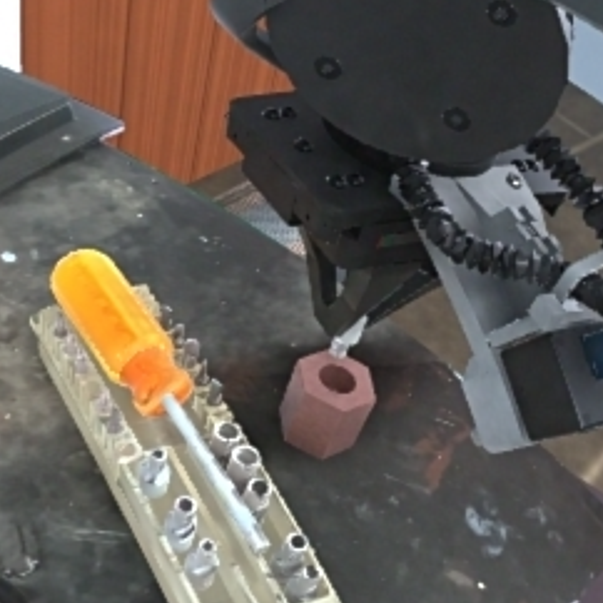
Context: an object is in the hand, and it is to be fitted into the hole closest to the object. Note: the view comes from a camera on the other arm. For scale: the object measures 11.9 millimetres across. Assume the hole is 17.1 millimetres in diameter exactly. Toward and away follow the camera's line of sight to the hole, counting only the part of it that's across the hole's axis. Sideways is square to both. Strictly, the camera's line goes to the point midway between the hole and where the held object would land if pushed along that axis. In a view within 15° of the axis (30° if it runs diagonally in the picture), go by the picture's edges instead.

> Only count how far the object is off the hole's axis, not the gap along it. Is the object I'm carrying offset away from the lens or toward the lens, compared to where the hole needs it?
It's offset away from the lens.
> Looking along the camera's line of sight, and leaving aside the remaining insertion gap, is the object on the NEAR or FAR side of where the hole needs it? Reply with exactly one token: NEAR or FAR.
FAR
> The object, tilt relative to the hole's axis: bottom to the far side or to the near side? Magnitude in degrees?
Hard to tell from this view: probably between 26° to the near side and 5° to the far side. A closer look or another angle would help.
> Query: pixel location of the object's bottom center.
(337, 352)
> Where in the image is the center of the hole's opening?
(337, 378)
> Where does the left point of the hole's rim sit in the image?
(319, 370)
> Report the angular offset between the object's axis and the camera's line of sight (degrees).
46°
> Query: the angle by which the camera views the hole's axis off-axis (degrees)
46°
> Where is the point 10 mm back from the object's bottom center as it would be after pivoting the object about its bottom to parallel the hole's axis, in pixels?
(343, 336)
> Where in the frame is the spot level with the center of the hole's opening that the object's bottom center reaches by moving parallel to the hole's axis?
(330, 369)
